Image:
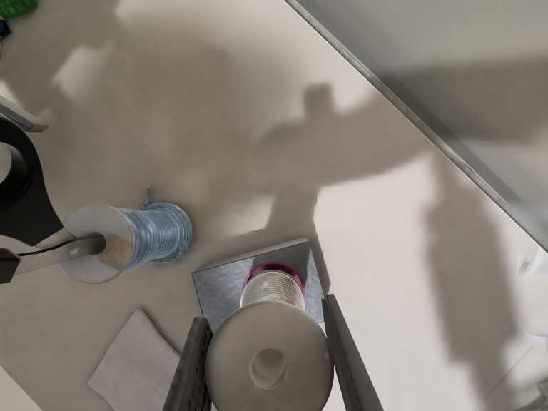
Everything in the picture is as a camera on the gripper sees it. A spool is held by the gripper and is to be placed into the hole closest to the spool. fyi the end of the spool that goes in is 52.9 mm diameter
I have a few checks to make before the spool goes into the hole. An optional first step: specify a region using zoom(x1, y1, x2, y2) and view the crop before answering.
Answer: zoom(160, 181, 390, 411)
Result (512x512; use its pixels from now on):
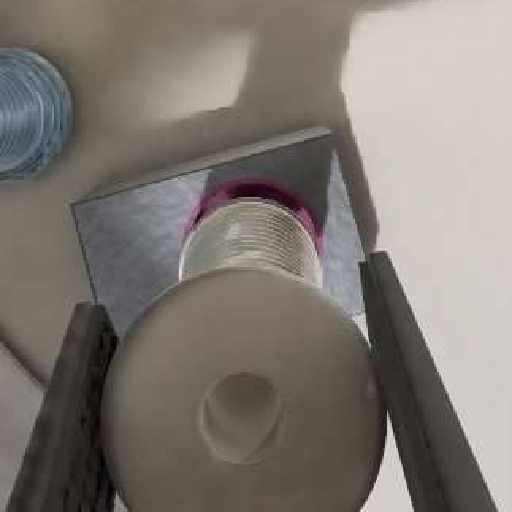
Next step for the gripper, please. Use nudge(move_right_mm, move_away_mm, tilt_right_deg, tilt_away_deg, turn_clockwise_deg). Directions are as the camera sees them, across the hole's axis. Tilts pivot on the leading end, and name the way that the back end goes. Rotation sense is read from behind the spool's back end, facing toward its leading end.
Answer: nudge(0.6, 0.5, 0, 5, 0)
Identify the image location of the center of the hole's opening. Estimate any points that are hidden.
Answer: (252, 249)
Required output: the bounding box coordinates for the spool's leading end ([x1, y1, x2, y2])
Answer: [179, 197, 321, 345]
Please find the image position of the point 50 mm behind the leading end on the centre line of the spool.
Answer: (248, 317)
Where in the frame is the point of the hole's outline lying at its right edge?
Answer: (317, 251)
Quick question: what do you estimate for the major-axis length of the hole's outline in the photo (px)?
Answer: 132 px
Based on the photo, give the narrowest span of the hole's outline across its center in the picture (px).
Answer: 129 px
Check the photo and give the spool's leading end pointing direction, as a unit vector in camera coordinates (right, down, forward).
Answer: [0.01, 0.12, 0.99]
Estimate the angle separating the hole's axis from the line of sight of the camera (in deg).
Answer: 17°
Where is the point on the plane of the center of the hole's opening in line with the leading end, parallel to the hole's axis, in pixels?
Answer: (251, 247)
